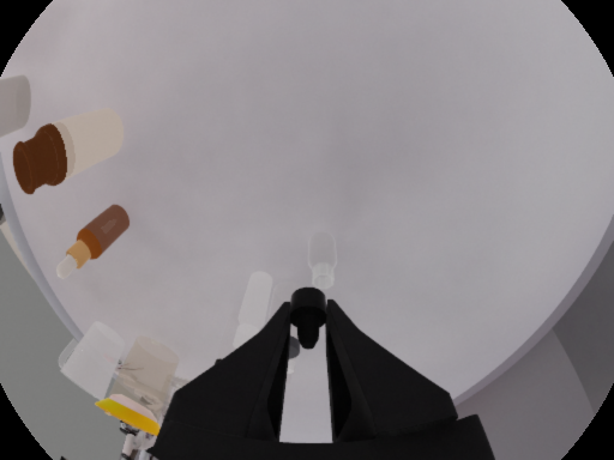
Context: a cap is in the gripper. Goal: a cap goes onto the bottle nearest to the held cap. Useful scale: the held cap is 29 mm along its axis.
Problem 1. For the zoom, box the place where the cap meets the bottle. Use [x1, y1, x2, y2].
[210, 240, 350, 380]
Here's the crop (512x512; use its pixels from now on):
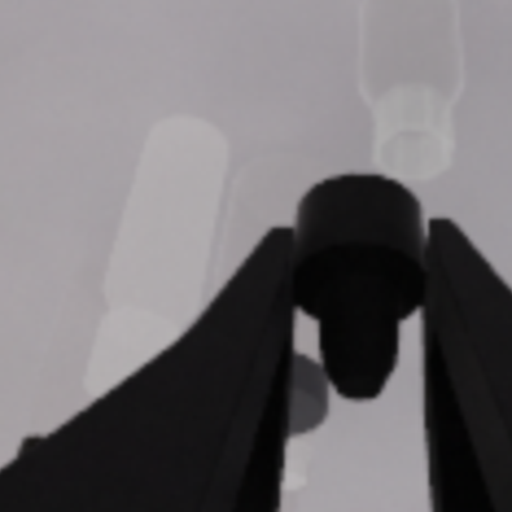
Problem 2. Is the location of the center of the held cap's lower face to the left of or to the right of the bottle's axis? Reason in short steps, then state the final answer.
Leading end at (359, 219), bottle at (412, 153)
Gap along the axis ≈ 21.6 mm
Pushed straight on, it lands at (362, 119)
Its miss has a component of 50.1 px to the left
Scale that way ≈ 6.09 px/mm
Offset = 50.1 / 6.09 = 8.2 mm
=> Left
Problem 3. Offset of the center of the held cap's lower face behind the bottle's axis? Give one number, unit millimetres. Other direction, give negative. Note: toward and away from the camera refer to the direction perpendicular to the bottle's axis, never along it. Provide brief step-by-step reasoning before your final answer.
Leading end at (359, 219), bottle at (412, 153)
Gap along the axis ≈ 21.6 mm
Pushed straight on, it lands at (362, 119)
Its miss has a component of 34.2 px toward the viewer
Scale that way ≈ 4.43 px/mm
Offset = 34.2 / 4.43 = 7.7 mm
=> -7.7
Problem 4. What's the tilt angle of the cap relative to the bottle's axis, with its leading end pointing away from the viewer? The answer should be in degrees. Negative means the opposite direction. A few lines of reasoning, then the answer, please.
If it were straight, the cap would be seen about 48° from end-on
It's seen about 45° from end-on
Its back end leans 48 - 45 = 3° toward the viewer, so its leading end points away from the viewer
=> +3
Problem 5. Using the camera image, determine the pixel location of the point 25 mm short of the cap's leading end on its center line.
(356, 361)
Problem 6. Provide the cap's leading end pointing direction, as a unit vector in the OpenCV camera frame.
[0.02, -0.48, 0.88]
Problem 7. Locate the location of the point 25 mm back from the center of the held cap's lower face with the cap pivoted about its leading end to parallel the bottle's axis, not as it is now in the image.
(353, 367)
